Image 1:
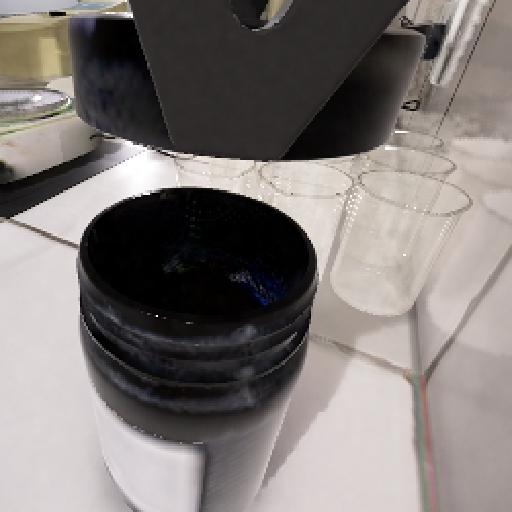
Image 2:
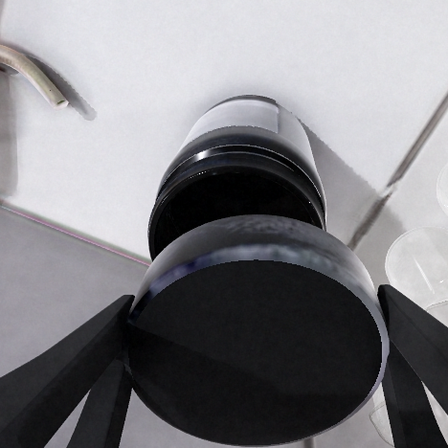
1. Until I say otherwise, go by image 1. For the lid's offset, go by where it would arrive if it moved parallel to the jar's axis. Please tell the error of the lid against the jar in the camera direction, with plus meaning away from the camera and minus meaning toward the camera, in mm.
+8 mm
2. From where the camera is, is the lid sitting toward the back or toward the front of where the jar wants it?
back
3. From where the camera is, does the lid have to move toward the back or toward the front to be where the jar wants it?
front
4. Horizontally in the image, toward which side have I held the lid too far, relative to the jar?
The right.
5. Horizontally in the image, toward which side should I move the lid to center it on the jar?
The left.
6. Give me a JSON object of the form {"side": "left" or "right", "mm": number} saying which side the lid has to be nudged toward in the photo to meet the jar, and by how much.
{"side": "left", "mm": 5}
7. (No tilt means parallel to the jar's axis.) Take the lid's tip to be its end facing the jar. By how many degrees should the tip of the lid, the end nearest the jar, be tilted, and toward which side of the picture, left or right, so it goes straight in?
2° to the right
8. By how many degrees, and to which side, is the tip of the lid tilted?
2° to the left
